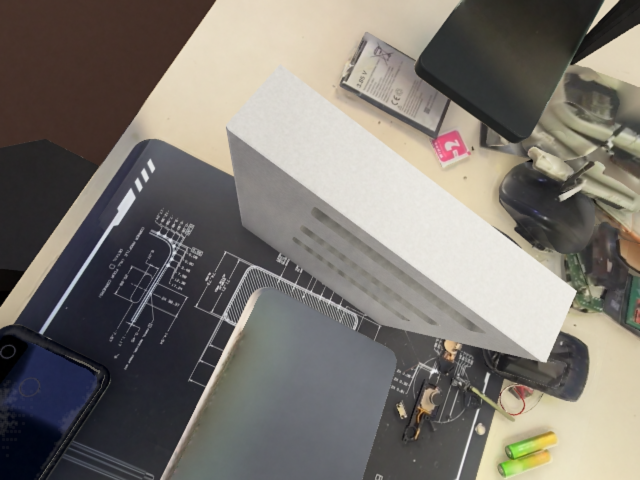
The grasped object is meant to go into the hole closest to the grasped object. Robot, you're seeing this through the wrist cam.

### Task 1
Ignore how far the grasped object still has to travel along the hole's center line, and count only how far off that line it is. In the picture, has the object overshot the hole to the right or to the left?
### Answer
It has overshot to the left.

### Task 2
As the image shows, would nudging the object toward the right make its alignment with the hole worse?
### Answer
No

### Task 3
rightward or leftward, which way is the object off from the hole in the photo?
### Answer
leftward

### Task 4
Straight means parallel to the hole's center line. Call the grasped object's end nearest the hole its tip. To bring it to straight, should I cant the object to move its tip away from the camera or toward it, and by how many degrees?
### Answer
Tip toward the camera, 4.4°

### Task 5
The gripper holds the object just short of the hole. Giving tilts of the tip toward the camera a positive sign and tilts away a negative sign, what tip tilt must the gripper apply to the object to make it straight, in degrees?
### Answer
+4.4°

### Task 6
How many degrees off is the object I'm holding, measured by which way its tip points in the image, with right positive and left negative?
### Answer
-11.2°

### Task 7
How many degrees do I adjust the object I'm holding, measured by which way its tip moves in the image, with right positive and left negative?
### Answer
11.2°
